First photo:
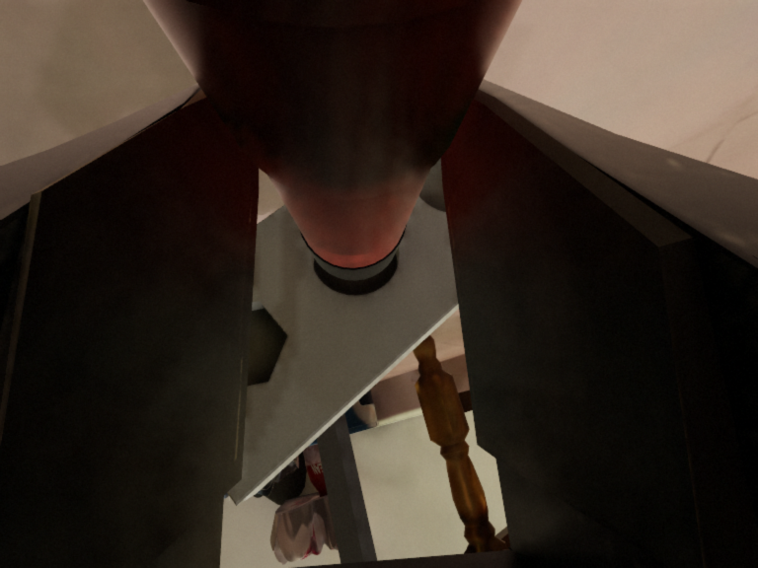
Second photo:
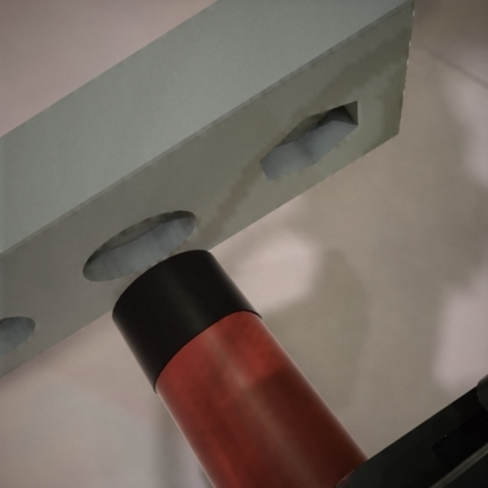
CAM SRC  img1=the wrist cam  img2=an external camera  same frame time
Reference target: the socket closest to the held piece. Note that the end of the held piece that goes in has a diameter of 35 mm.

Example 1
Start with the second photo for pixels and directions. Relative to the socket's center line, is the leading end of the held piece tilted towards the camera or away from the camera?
Away
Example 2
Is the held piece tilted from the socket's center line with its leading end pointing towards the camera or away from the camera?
Away
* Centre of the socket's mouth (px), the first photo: [355, 253]
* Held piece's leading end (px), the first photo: [353, 236]
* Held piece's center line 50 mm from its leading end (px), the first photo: [351, 182]
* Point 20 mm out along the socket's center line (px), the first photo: [354, 231]
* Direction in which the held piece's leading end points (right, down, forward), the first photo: [-0.05, 0.17, 0.98]
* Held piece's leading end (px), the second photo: [165, 290]
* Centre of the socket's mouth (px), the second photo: [141, 247]
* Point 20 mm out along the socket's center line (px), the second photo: [172, 304]
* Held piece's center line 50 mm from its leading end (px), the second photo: [263, 433]
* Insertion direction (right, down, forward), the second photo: [-0.49, -0.83, 0.28]
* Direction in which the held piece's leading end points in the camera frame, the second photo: [-0.56, -0.72, 0.41]
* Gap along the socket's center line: 15.0 mm
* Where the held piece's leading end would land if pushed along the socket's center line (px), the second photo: [141, 247]
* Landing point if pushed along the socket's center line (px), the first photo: [354, 252]
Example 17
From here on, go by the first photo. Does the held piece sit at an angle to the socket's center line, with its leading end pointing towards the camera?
No
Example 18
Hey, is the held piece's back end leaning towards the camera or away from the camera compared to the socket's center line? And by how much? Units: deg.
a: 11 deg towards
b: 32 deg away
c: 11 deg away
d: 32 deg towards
a
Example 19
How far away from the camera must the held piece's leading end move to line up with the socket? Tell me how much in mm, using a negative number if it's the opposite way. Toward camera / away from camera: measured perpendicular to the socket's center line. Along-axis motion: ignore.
-0.3
